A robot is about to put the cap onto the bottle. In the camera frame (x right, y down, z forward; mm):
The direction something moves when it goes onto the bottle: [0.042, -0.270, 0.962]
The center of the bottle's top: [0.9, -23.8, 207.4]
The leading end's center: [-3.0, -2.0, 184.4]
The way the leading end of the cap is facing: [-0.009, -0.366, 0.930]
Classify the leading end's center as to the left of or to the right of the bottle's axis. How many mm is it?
3 mm left
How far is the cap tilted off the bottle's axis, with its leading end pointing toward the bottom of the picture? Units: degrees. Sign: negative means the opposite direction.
-6
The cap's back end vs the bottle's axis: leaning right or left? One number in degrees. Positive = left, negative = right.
-3
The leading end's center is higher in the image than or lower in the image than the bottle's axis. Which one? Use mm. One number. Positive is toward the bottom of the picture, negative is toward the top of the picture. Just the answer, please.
15
